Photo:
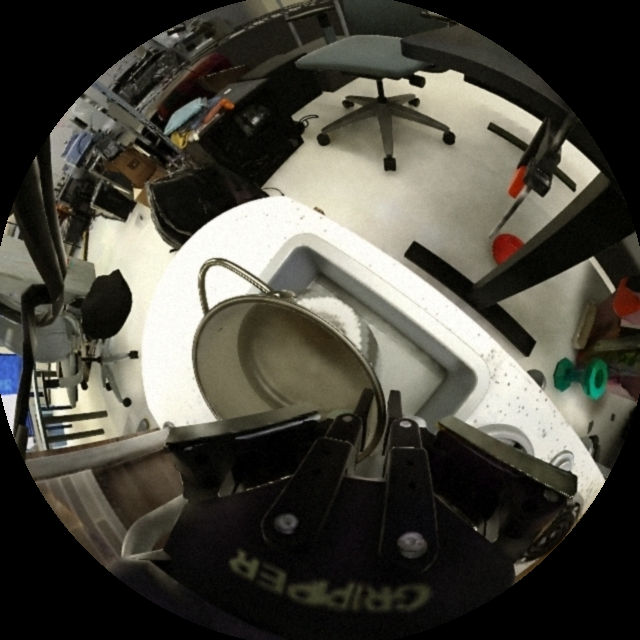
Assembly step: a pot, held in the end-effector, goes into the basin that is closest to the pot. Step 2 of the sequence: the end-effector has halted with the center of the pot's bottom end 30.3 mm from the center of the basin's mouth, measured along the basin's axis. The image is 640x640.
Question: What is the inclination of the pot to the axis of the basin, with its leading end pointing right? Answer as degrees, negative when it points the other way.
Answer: 4
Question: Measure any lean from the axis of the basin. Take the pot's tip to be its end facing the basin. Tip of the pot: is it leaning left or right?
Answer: Right.
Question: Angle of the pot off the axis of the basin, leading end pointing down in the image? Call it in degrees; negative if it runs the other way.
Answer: -24
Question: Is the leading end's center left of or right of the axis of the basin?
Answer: left
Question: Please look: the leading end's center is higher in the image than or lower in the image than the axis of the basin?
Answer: higher
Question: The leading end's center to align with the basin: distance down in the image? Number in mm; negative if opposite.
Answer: 13
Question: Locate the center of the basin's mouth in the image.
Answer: (335,372)
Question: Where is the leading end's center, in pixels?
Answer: (308,358)
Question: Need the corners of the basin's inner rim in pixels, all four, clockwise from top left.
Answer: (299,240), (483,378), (369,497), (217,356)
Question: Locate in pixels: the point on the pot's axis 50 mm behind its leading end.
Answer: (279,394)
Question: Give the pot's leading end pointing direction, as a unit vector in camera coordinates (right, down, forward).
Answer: [0.32, -0.31, 0.90]
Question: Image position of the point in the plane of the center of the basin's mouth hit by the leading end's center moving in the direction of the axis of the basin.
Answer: (319,357)
